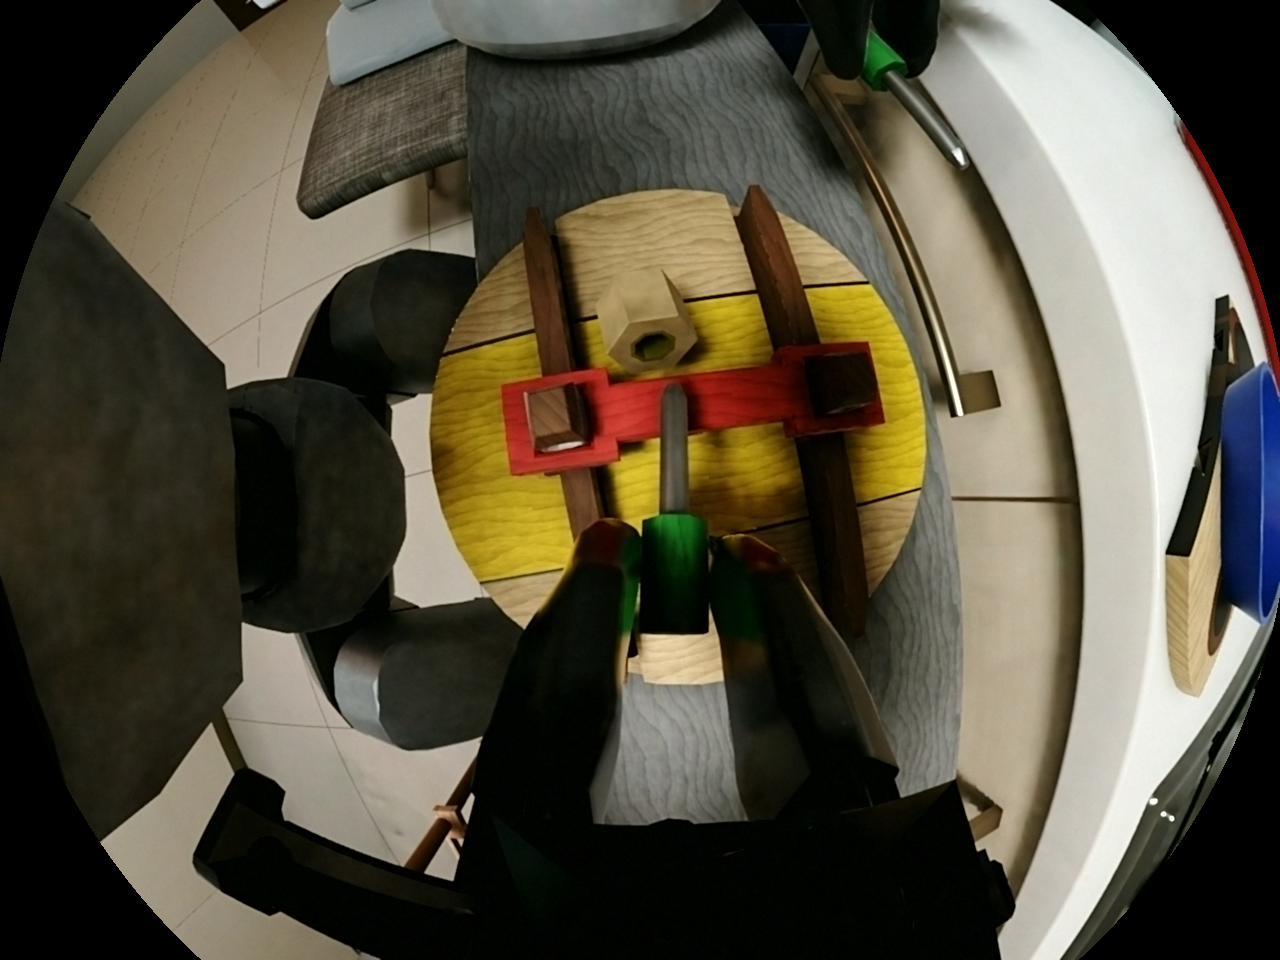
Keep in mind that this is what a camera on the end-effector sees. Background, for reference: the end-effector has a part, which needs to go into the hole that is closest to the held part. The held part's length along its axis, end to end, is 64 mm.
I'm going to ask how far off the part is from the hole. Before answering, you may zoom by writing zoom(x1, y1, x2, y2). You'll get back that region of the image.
zoom(560, 260, 780, 480)
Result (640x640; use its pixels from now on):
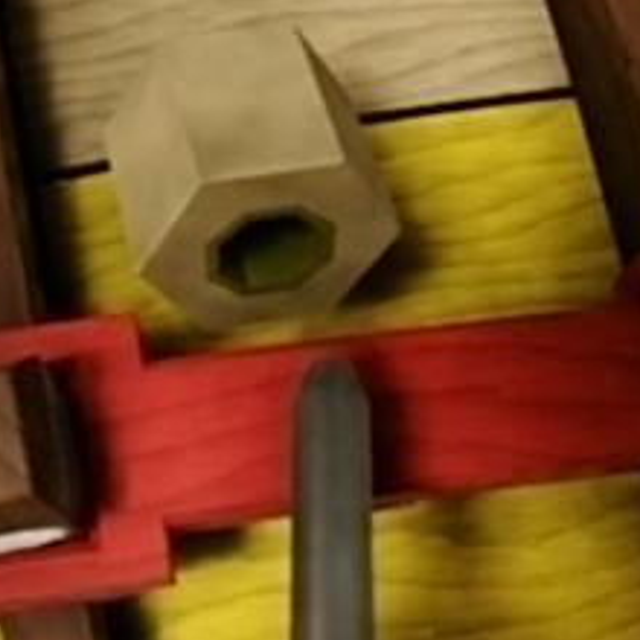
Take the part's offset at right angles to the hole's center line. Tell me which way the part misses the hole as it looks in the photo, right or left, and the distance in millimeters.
Right, 2.2 millimeters
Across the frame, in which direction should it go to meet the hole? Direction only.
left
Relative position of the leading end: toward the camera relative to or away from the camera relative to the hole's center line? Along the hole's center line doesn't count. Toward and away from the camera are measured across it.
toward
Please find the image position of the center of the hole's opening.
(270, 252)
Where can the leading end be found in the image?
(329, 365)
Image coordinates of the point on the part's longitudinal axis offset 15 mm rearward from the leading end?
(330, 507)
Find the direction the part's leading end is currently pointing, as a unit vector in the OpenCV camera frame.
[0.03, -0.92, 0.38]
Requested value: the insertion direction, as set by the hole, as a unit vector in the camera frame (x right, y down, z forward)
[-0.21, -0.90, 0.38]
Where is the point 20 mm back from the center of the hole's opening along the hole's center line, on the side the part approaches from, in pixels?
(318, 413)
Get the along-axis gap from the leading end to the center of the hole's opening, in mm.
16.5
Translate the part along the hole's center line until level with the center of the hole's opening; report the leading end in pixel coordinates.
(288, 233)
